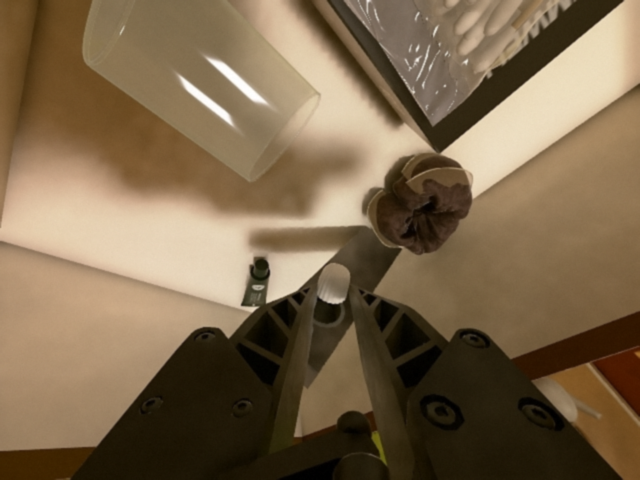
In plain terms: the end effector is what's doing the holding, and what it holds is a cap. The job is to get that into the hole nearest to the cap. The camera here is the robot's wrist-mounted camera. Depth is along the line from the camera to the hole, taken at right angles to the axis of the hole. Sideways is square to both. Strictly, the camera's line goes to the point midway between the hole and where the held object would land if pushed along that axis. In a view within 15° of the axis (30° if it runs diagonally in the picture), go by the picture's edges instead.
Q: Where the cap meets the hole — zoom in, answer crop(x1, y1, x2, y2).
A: crop(290, 260, 390, 360)
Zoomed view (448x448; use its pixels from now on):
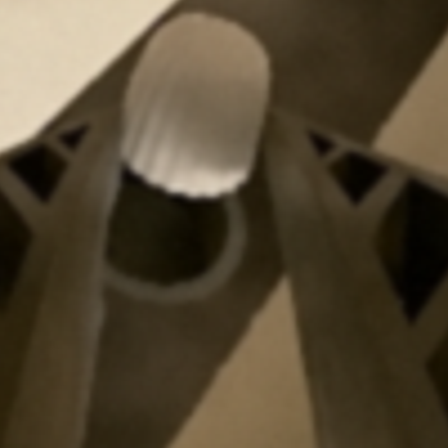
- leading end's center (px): (183, 145)
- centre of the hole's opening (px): (153, 211)
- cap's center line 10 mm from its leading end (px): (205, 73)
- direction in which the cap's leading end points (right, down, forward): [-0.21, 0.86, 0.47]
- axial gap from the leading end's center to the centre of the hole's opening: 12.6 mm
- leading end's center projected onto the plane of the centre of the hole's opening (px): (151, 207)
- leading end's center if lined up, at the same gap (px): (185, 149)
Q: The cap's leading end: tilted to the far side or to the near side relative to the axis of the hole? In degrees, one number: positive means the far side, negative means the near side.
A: -11
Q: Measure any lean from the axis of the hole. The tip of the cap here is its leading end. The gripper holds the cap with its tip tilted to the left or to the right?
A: The tip is tilted to the right.
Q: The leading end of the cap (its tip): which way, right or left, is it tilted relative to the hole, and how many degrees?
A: Right, 8°
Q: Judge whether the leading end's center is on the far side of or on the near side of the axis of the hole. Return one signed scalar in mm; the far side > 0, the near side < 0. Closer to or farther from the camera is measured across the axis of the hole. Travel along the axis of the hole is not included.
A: 0.3
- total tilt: 13°
